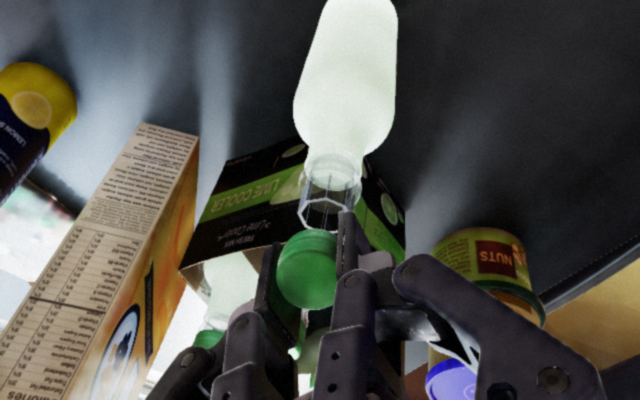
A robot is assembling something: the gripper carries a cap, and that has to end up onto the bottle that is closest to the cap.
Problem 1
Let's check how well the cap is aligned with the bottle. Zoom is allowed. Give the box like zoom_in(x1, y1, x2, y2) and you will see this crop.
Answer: zoom_in(220, 170, 400, 350)
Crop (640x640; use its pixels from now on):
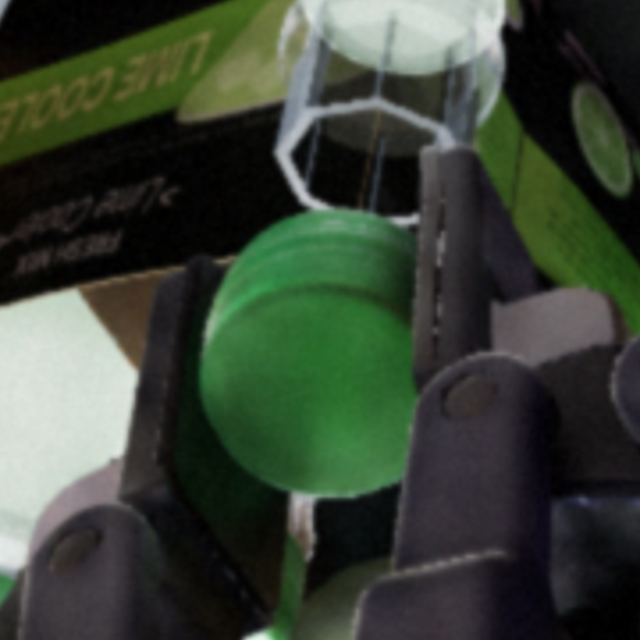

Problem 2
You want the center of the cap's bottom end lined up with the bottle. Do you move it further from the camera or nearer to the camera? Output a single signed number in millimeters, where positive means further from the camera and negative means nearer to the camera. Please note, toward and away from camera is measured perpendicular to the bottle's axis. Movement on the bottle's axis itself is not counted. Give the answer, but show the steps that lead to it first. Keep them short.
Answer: Leading end at x=341, y=314, bottle at x=371, y=166
Gap along the axis ≈ 13.6 mm
Pushed straight on, it lands at x=358, y=218
Its miss has a component of 53.2 px further from the camera
Scale that way ≈ 5.99 px/mm
Offset = 53.2 / 5.99 = 8.9 mm
Answer: -8.9

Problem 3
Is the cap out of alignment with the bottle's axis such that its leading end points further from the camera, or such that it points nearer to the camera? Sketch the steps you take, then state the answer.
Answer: If it were straight, the cap would be seen about 53° from end-on
It's seen about 26° from end-on
Its rear end leans 53 - 26 = 27° nearer to the camera, so its leading end points further from the camera
Answer: further
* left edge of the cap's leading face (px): x=222, y=292
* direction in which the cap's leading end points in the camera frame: [0.08, -0.32, 0.94]
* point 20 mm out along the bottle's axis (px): x=345, y=312
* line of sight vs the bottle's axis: 48 degrees
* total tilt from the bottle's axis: 27 degrees
